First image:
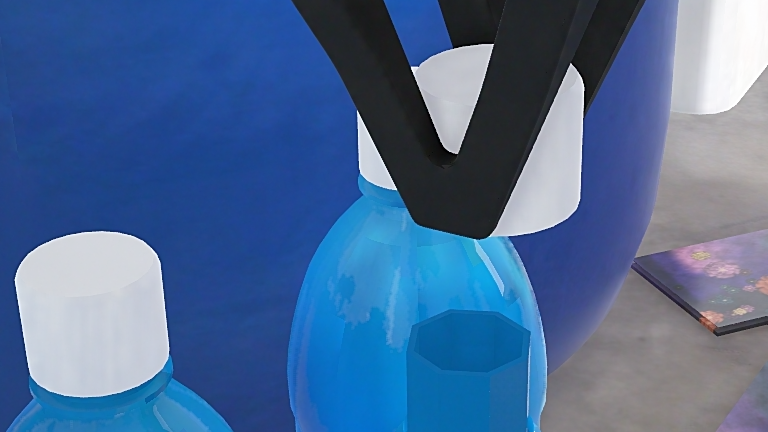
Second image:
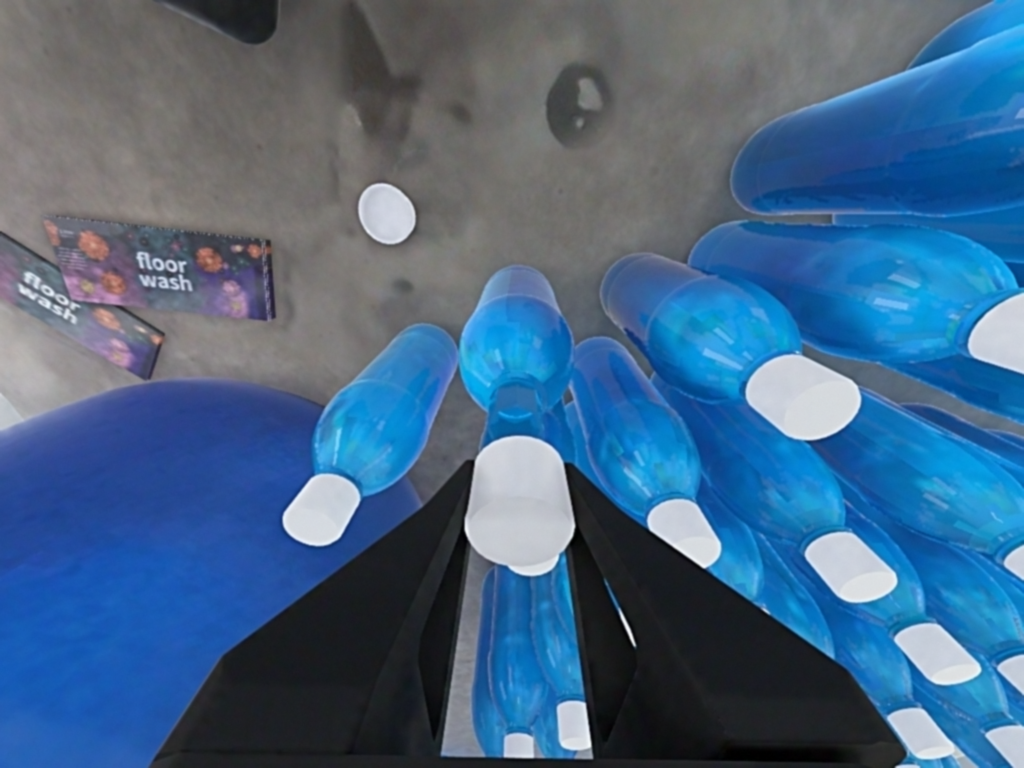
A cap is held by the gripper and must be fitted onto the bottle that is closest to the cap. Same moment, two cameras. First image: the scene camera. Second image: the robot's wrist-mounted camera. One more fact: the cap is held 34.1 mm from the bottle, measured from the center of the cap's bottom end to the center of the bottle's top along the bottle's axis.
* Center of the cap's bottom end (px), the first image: [495, 195]
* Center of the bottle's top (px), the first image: [469, 341]
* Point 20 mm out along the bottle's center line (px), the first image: [469, 252]
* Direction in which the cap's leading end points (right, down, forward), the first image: [0.03, 0.88, 0.47]
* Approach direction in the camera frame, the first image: [0.02, 0.89, 0.46]
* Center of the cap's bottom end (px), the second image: [518, 472]
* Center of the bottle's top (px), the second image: [515, 428]
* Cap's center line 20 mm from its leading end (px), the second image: [519, 521]
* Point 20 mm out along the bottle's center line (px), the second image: [514, 458]
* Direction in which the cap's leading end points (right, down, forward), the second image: [0.01, -0.46, 0.89]
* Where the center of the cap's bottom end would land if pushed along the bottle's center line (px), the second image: [519, 417]
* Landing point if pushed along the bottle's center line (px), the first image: [492, 352]

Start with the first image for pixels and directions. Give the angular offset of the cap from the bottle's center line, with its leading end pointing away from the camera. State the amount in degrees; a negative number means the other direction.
1

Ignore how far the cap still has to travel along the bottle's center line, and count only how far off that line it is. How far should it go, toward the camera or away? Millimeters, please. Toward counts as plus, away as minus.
-4 mm

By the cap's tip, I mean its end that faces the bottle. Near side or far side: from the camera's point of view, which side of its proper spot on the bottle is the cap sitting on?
Near side

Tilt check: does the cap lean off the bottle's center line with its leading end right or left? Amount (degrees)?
0°

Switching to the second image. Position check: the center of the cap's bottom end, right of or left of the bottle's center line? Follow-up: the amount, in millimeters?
Right, 2 mm

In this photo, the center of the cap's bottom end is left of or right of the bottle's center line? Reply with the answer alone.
Right

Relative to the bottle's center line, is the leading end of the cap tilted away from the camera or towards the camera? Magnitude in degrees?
0°
